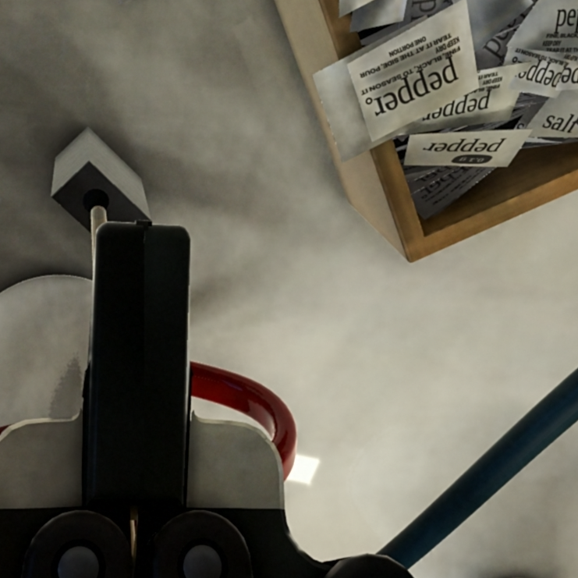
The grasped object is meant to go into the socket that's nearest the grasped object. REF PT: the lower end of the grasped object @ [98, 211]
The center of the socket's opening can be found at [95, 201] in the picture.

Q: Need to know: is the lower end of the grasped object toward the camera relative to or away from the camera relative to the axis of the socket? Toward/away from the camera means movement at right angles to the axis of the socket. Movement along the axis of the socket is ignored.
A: away

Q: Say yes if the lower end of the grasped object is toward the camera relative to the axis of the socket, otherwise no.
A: no
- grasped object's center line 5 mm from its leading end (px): [98, 217]
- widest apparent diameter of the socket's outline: 27 px
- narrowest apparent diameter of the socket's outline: 25 px
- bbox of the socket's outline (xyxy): [82, 188, 109, 213]
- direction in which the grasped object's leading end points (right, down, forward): [-0.14, -0.33, 0.94]
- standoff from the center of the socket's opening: 5 mm
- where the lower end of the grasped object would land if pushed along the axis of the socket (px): [98, 206]
